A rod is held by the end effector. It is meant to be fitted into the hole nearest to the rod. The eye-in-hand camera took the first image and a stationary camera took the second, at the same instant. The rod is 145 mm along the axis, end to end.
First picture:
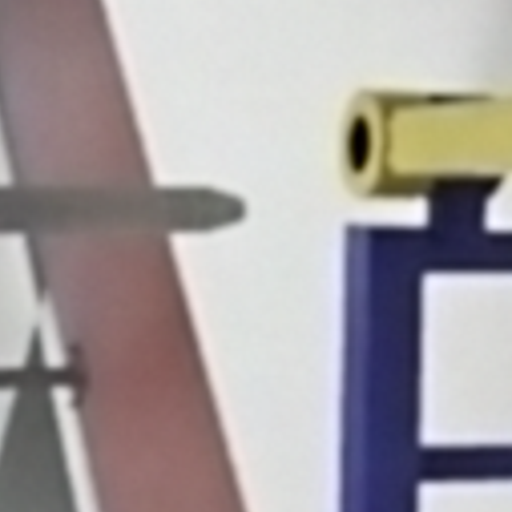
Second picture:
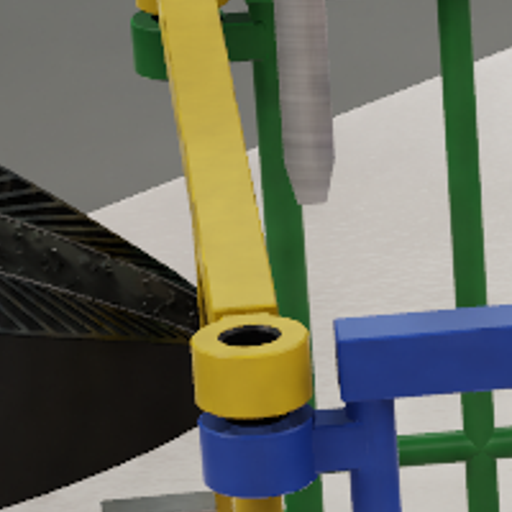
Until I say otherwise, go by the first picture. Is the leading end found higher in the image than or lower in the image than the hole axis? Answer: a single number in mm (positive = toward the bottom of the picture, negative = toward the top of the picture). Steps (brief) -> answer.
Leading end at [239, 209], hole at [358, 144]
Gap along the axis ≈ 15.9 mm
Pushed straight in, it lands at [357, 211]
Its miss has a component of 66.8 px toward the bottom of the picture
Scale that way ≈ 7.86 px/mm
Offset = 66.8 / 7.86 = 8.5 mm
=> 8.5

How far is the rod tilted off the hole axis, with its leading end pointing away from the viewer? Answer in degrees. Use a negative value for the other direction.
12

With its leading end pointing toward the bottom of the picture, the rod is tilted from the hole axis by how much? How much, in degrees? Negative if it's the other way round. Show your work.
Leading end at [239, 209]
30 mm back along its center line: [25, 210]
If it were straight, that would be at [7, 206]
The difference has a component of 2.8 px toward the bottom of the picture
At about 8.32 px/mm, that's 2.8 / 8.32 = 0.3 mm
Its back end leans asin(0.3 / 30) = 1° that way, so its leading end points toward the top of the picture
=> -1
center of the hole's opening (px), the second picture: [249, 335]
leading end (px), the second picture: [312, 202]
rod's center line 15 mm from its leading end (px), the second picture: [304, 75]
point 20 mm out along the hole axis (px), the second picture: [237, 175]
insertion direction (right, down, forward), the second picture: [0.05, 0.93, 0.36]
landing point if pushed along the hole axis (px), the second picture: [321, 329]

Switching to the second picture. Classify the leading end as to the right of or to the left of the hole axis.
right

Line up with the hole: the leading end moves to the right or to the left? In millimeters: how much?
left, 8.5 mm
